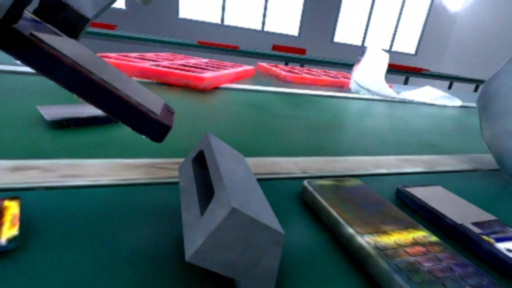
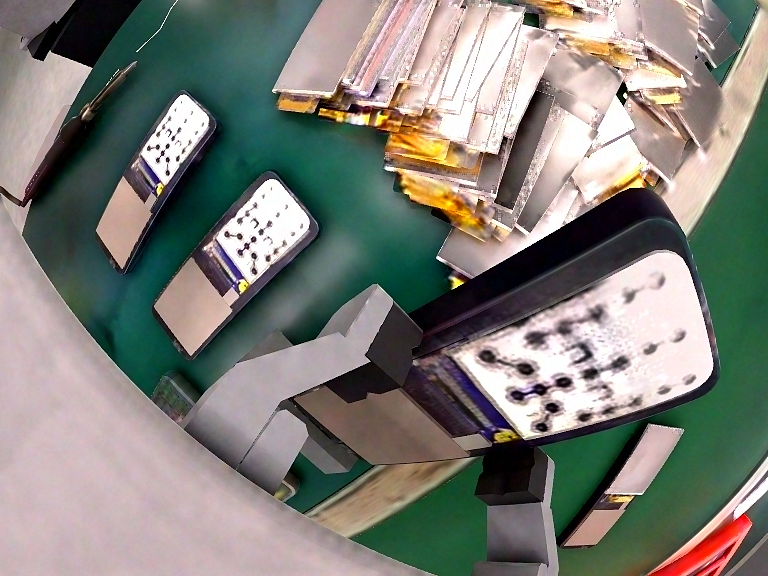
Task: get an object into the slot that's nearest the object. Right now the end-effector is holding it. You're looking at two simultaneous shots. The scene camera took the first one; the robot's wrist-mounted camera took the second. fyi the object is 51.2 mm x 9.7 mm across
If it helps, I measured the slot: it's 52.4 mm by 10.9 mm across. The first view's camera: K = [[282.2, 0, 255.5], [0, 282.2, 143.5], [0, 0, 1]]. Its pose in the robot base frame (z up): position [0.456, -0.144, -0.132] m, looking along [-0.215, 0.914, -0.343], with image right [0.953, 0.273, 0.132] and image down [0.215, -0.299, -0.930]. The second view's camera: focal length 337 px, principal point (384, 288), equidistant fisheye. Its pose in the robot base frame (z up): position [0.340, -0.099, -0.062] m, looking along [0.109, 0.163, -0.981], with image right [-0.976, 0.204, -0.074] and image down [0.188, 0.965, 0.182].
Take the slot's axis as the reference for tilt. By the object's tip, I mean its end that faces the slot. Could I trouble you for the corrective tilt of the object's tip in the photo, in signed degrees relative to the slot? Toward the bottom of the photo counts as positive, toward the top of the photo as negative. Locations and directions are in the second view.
+6.0°
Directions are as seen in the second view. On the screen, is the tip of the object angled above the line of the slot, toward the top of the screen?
Yes
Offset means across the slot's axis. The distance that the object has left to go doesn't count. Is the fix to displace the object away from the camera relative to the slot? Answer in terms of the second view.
Yes
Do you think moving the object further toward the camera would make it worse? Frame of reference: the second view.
Yes
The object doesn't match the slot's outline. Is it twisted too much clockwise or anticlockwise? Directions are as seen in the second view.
anticlockwise
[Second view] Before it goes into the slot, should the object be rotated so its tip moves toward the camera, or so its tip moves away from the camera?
It should be rotated so its tip moves away from the camera.
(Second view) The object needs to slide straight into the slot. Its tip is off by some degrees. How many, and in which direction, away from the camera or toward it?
4.0 degrees, toward the camera.
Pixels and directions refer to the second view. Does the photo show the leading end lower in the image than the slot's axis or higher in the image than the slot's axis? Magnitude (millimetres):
12.0 mm lower
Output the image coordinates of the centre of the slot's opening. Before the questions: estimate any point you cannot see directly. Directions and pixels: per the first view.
(201, 176)
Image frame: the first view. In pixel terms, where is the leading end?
(170, 125)
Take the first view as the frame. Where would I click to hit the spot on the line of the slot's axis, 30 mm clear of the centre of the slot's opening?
(148, 146)
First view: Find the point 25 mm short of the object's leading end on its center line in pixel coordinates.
(121, 93)
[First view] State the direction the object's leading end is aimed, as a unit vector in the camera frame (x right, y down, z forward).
[0.76, 0.54, 0.36]
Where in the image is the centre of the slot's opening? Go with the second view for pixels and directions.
(307, 404)
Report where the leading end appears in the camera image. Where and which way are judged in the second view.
(328, 424)
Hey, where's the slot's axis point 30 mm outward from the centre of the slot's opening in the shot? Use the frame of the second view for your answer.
(333, 389)
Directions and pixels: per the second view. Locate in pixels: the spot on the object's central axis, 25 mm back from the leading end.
(364, 417)
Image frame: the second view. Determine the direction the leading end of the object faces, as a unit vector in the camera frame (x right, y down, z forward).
[-0.63, 0.42, 0.66]
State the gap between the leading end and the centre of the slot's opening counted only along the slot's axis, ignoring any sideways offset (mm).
26.4
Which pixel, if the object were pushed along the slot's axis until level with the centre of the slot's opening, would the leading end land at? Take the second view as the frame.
(306, 433)
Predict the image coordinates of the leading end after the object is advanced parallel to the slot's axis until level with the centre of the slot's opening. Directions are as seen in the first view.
(213, 152)
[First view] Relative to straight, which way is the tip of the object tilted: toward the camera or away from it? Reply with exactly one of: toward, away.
toward
